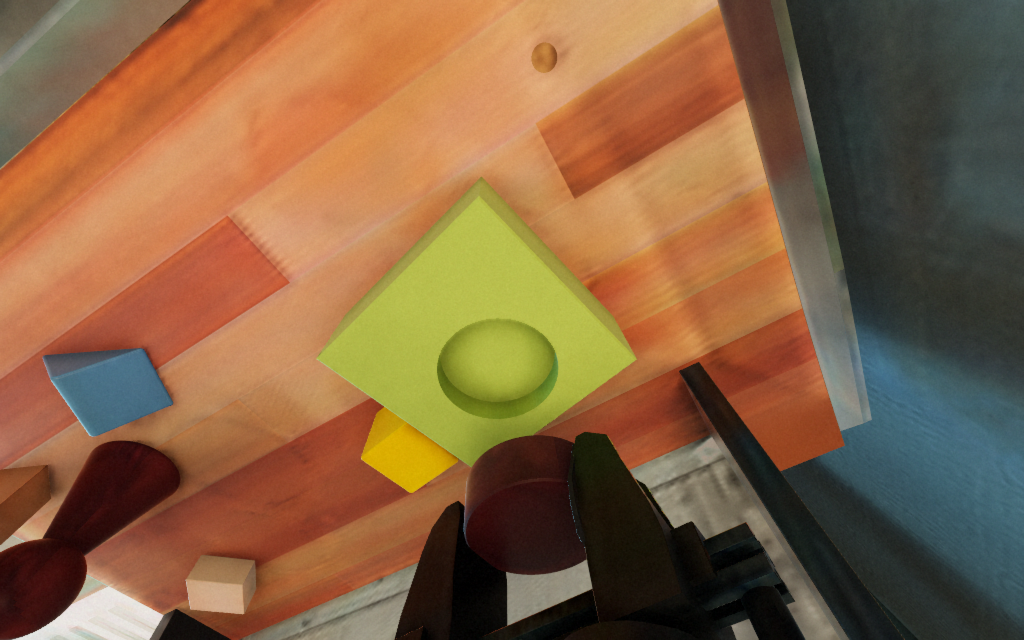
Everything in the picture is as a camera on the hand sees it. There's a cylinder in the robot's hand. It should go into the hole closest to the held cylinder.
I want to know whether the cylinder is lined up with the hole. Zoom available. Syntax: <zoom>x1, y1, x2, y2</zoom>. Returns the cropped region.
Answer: <zoom>340, 250, 650, 560</zoom>
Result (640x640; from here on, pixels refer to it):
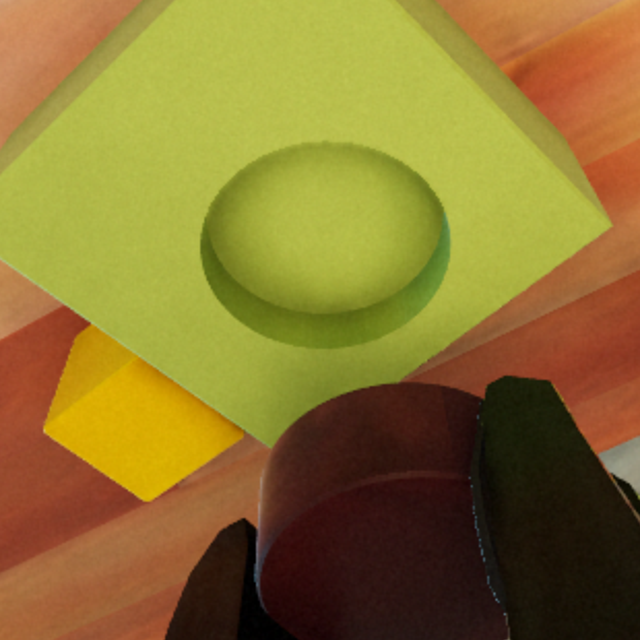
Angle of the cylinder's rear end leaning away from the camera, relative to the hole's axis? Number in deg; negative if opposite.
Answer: 0.4
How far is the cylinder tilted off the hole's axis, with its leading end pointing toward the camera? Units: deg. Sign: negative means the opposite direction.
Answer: 0.4
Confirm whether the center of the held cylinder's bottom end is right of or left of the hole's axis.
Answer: Right
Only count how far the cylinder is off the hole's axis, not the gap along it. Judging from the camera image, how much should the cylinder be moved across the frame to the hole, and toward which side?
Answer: 8.7 mm toward the left
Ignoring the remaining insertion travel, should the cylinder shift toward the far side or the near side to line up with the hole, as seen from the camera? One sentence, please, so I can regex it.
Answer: It should shift toward the near side.
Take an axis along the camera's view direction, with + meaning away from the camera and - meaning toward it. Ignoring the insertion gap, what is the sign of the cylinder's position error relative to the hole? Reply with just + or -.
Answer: +
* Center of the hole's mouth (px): (326,252)
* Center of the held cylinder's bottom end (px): (398,481)
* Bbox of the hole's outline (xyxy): [200, 141, 450, 348]
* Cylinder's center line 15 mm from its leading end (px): (408,572)
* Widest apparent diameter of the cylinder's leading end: 275 px
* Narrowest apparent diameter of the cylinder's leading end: 190 px
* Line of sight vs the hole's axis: 34.9°
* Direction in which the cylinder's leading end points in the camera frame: [-0.05, -0.47, 0.88]
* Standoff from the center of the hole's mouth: 30.2 mm
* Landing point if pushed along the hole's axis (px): (383,345)
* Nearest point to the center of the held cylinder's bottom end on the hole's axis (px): (329,378)
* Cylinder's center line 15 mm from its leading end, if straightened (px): (407,571)
